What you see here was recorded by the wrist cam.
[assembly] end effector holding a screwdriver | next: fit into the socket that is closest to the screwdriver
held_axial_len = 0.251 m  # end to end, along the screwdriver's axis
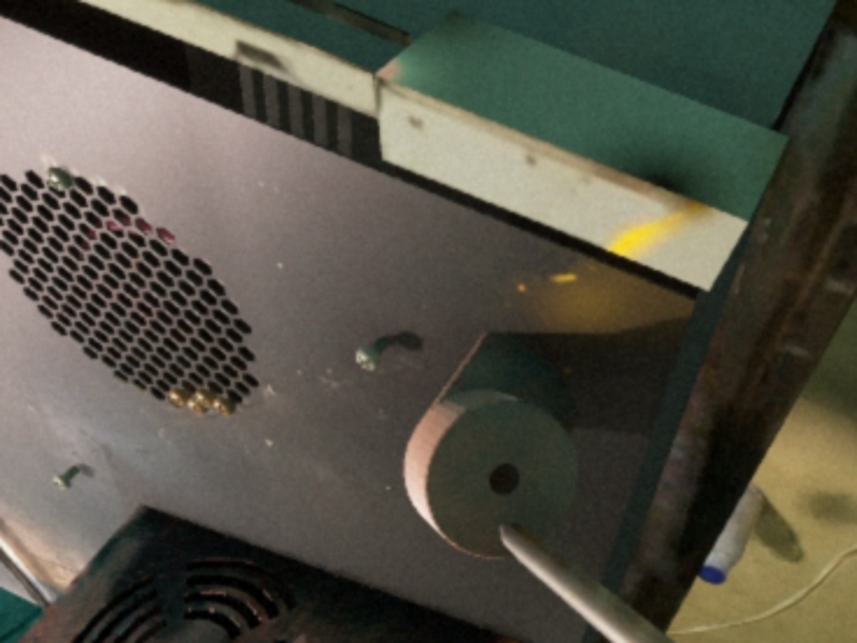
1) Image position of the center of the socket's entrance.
[504, 479]

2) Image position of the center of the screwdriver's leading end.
[503, 527]

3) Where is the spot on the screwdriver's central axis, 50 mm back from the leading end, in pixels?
[613, 619]

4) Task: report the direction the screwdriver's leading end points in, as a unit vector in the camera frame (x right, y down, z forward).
[-0.44, -0.05, 0.89]

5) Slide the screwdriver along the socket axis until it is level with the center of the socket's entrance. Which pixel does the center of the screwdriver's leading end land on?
[500, 524]

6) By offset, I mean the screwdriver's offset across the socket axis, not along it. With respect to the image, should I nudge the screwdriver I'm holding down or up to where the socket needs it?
up

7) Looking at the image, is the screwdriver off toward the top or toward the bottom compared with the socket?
It's off toward the bottom of the image.

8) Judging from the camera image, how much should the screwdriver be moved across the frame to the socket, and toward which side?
1 mm toward the right

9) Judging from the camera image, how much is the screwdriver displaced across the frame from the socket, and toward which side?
1 mm toward the left

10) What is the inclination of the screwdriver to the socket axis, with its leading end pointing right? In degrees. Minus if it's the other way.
0

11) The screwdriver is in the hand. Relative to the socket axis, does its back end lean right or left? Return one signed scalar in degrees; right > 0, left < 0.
0

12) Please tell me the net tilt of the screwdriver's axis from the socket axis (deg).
1 degree
